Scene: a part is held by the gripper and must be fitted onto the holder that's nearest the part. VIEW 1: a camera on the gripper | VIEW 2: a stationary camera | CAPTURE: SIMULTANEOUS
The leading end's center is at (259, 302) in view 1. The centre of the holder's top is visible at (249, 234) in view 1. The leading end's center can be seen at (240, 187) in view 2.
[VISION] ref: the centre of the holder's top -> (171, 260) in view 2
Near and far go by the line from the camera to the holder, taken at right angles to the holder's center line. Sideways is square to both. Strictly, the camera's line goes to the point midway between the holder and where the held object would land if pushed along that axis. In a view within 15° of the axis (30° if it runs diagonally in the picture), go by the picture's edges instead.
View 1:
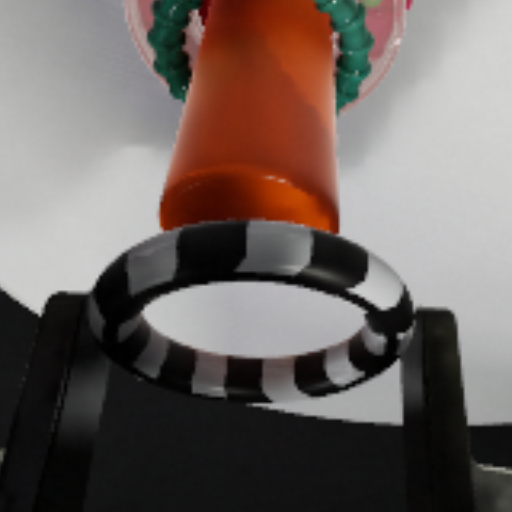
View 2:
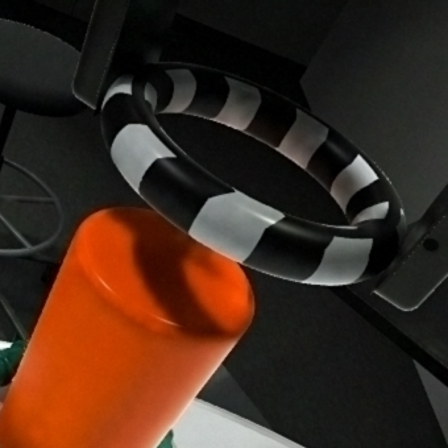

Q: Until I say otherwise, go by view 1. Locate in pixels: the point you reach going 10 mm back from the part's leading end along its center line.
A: (255, 349)
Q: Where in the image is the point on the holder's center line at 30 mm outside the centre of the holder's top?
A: (236, 361)
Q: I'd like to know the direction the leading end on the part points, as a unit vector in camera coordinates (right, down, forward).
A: [-0.02, -0.76, 0.64]
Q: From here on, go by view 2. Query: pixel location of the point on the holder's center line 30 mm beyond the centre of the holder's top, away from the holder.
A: (244, 134)
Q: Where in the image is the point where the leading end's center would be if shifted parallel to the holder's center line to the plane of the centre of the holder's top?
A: (193, 263)
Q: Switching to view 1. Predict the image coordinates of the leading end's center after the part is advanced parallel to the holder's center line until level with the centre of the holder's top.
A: (265, 223)
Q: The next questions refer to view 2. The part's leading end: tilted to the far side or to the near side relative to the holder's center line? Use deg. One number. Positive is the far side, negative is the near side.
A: 0.2
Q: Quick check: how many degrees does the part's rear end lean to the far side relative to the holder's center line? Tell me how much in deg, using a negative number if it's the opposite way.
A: -0.2
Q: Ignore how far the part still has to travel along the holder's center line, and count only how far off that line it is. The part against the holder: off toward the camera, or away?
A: away
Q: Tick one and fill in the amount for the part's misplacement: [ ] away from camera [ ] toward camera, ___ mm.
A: Away from camera, 4 mm
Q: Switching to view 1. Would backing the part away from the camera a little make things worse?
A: No
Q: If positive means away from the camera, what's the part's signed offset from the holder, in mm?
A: -4 mm
